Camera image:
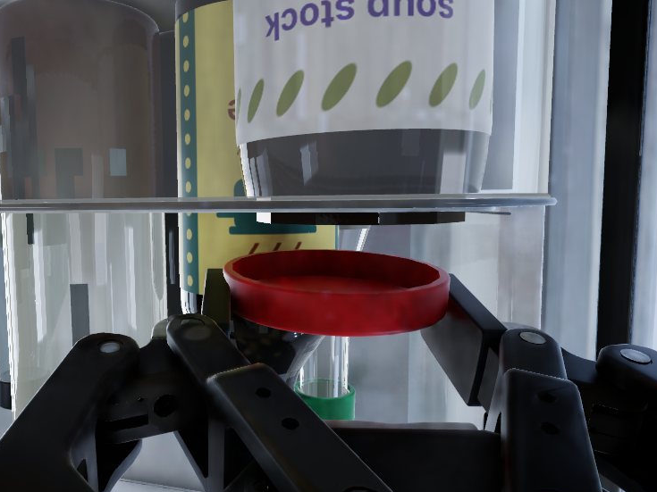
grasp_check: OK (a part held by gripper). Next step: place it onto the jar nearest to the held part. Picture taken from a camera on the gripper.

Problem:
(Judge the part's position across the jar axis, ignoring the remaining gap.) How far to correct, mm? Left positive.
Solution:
-6.9 mm
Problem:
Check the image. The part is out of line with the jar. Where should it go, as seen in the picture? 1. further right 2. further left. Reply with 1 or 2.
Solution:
1
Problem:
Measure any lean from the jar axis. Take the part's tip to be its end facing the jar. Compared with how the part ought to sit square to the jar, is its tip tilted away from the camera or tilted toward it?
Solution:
Toward it
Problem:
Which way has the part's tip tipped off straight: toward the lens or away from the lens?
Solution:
Toward the lens, by 4°.
